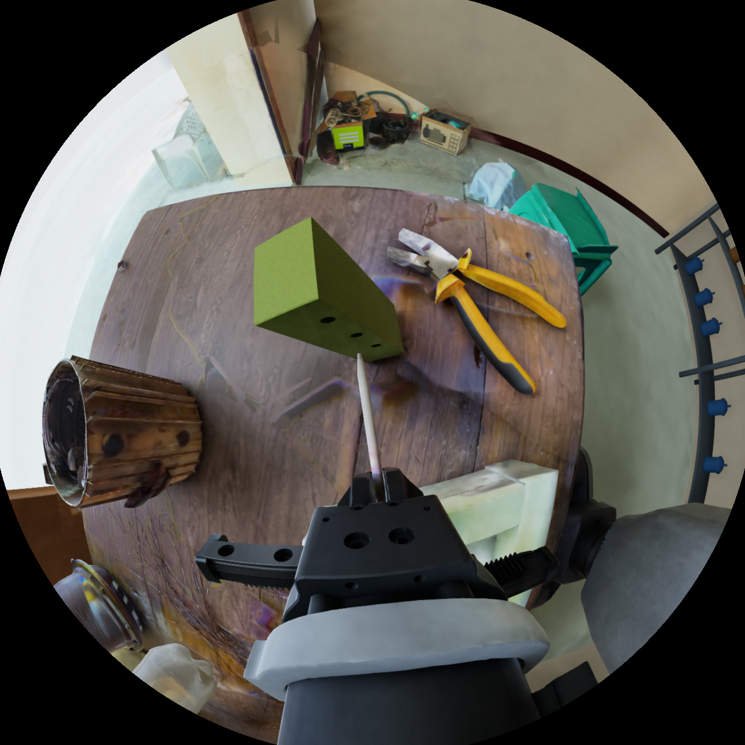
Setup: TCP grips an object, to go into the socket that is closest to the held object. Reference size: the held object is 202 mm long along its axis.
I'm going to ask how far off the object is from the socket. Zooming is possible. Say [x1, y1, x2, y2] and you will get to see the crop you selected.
[290, 300, 390, 400]
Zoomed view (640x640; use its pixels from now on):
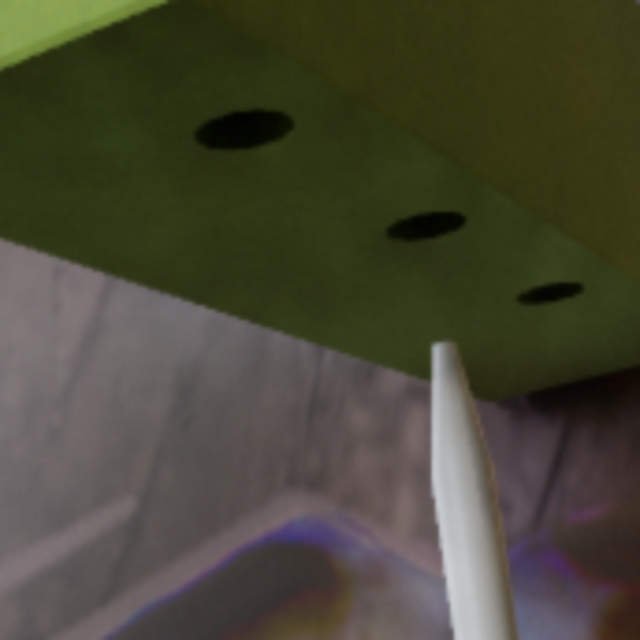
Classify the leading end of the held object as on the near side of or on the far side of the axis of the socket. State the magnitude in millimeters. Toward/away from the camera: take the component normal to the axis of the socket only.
near side, 1.6 mm
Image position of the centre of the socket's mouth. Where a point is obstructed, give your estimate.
x=425, y=226
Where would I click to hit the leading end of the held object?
x=444, y=344
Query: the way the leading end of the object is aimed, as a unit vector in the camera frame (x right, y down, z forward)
[-0.16, -0.96, 0.24]
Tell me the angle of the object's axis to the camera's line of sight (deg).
71 degrees
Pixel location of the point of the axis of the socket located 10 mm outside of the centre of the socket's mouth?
x=442, y=328
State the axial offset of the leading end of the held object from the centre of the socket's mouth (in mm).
11.9 mm
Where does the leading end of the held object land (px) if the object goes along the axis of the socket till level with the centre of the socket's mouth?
x=423, y=221
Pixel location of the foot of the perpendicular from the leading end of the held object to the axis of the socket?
x=446, y=348
